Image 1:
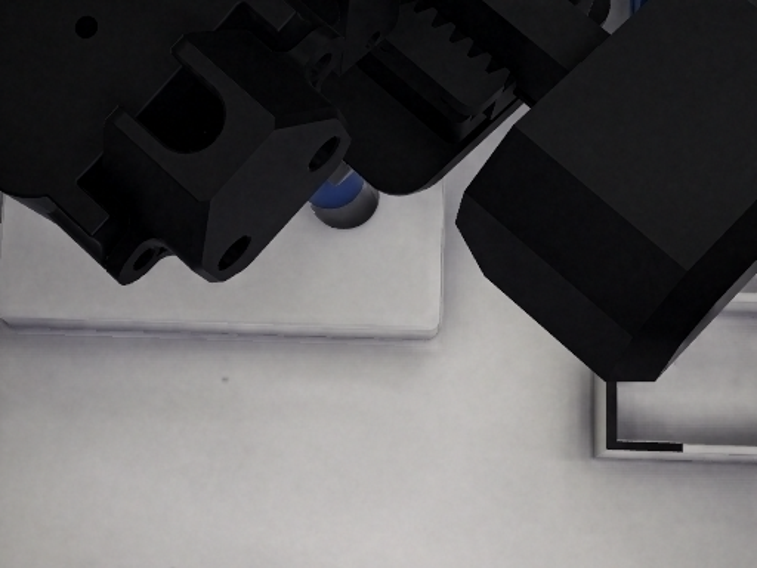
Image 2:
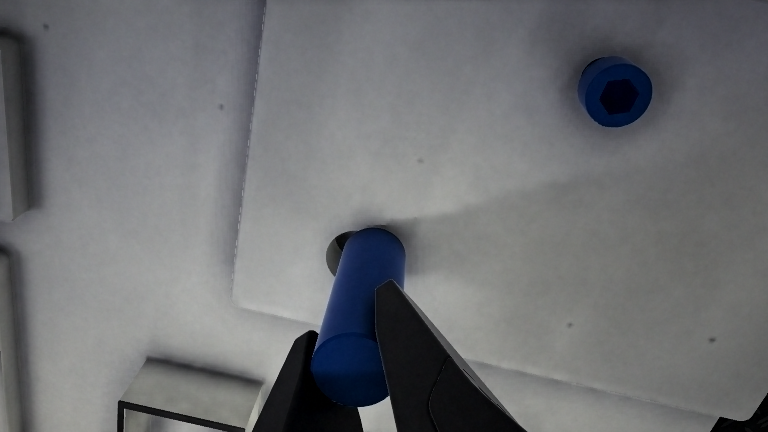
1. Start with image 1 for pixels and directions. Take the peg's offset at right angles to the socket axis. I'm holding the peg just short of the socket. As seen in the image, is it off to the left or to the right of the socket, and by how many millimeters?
To the left, 3 mm
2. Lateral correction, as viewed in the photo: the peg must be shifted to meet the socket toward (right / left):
Right
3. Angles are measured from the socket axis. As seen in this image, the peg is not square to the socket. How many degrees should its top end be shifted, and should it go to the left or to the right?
5 degrees, to the right
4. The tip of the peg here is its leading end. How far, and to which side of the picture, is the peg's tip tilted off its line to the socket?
5° to the right
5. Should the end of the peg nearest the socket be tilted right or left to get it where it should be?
left
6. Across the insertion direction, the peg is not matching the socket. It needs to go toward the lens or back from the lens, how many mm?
Toward the lens, 4 mm.
